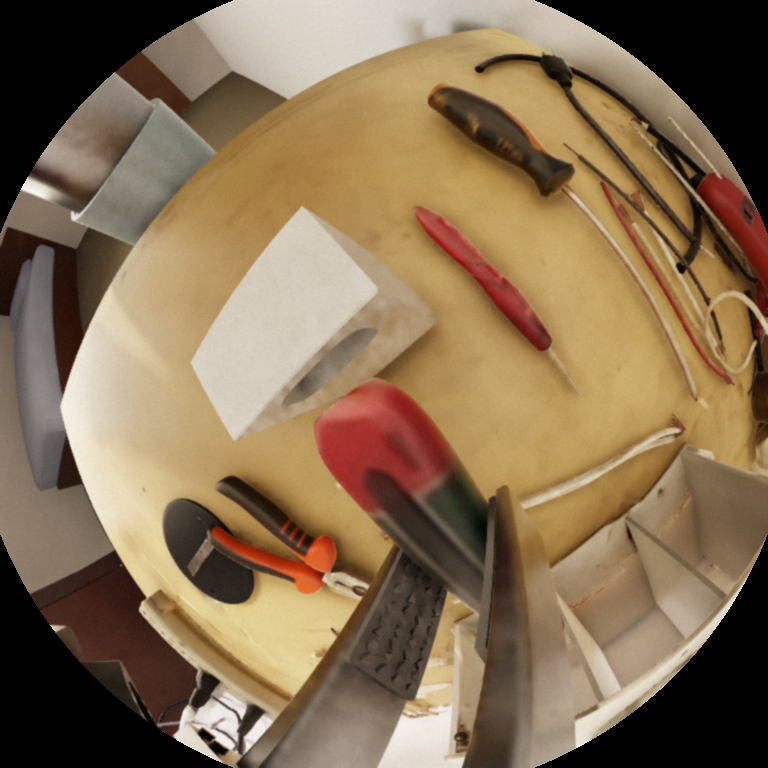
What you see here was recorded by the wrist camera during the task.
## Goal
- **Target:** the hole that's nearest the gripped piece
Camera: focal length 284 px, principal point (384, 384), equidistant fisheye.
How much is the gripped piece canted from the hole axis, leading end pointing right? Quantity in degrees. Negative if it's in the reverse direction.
0

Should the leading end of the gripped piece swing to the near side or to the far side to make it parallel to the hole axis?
far side

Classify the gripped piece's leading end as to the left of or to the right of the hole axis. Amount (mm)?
left, 1.7 mm

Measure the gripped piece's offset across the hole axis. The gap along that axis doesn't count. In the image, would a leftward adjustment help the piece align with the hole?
No

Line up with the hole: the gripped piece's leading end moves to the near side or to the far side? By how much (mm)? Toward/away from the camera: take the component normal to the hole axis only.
far side, 3.3 mm

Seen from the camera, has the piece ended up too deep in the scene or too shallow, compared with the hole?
Too shallow

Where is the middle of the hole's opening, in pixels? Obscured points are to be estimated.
(328, 369)

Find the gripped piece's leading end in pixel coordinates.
(342, 398)

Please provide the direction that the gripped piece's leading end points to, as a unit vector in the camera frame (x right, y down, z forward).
[-0.61, -0.79, 0.00]

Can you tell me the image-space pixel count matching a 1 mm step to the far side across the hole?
0.9

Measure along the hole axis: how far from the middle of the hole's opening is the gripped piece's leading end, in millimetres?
9.5 mm

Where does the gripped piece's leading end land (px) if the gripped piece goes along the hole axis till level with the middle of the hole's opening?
(321, 370)
